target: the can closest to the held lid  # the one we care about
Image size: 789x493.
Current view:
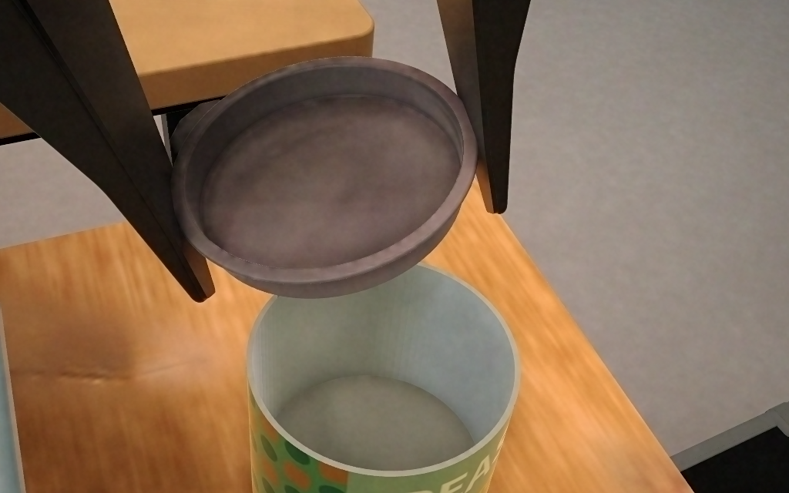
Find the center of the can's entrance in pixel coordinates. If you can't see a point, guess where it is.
(384, 355)

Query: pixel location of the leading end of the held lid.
(331, 190)

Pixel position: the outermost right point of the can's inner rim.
(515, 364)

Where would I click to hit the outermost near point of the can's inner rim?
(379, 472)

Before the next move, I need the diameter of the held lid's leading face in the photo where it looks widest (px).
270 px

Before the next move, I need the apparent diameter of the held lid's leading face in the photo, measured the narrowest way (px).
192 px

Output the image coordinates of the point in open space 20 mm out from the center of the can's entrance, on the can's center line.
(390, 298)

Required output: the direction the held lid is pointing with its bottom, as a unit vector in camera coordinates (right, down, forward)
[0.14, 0.63, 0.76]

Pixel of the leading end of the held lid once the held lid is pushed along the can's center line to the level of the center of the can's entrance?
(327, 285)

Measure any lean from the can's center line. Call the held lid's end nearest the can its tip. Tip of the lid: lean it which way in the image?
Left

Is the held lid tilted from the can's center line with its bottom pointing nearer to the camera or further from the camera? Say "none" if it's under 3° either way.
Further

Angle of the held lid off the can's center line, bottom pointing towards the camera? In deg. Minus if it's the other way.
-5

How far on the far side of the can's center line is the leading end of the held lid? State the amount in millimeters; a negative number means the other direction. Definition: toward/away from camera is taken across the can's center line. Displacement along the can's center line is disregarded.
20

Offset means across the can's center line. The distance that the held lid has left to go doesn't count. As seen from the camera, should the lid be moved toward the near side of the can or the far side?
near
